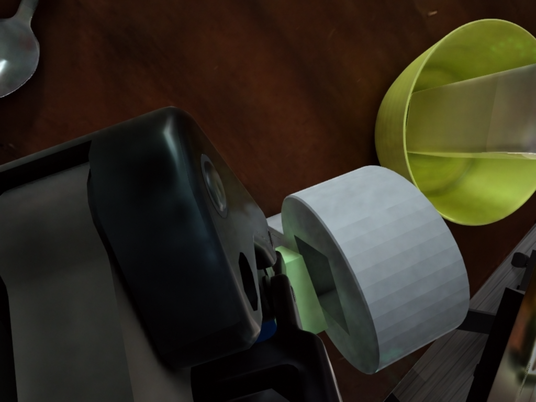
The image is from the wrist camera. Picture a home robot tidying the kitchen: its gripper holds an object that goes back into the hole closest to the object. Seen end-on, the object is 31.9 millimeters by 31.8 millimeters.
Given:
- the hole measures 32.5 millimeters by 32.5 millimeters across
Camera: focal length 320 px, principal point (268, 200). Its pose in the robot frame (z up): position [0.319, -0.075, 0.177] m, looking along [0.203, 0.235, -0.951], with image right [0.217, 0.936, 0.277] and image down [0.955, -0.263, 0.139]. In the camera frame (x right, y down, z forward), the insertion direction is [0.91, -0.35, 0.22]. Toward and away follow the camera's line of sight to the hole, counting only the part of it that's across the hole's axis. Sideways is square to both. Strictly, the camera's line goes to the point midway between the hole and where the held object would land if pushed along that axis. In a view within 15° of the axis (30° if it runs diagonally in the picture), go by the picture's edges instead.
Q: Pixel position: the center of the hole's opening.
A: (319, 280)
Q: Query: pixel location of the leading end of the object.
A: (302, 282)
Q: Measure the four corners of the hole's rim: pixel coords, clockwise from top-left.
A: (293, 234), (327, 257), (350, 336), (313, 298)
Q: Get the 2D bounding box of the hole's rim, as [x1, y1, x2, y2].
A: [293, 234, 350, 336]
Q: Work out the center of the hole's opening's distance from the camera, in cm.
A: 13.4 cm
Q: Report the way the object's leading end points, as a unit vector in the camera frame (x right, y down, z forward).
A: [0.91, -0.35, 0.21]
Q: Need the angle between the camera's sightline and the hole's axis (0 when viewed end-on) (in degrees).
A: 75 degrees
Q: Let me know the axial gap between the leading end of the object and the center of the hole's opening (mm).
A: 3.1 mm
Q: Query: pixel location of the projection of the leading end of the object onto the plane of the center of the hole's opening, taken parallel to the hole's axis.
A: (308, 280)
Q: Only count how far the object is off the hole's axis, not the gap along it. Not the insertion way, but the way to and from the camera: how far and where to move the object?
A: 15.7 mm closer to the camera
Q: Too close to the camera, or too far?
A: Too far.
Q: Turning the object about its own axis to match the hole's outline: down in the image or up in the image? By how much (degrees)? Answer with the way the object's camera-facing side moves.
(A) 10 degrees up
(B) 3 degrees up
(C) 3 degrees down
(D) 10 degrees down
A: D
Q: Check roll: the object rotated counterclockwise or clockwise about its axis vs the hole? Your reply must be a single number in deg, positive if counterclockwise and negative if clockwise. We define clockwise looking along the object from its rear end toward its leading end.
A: 10
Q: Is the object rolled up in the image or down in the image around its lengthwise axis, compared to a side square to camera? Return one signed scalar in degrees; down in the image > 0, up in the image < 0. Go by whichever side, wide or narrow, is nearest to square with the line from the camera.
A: 20
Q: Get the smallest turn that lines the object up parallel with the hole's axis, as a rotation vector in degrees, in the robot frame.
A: [0, 0, 0]
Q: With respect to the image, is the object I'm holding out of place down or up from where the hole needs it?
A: up
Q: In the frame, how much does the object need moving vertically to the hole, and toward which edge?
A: 2.1 mm, toward the bottom edge
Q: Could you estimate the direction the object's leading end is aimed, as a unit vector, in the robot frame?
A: [-0.09, 1.00, 0.01]
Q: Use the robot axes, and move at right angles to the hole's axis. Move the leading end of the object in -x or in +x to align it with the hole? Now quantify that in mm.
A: -x, 5.9 mm
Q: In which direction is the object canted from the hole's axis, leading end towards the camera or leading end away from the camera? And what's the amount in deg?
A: 0 degrees
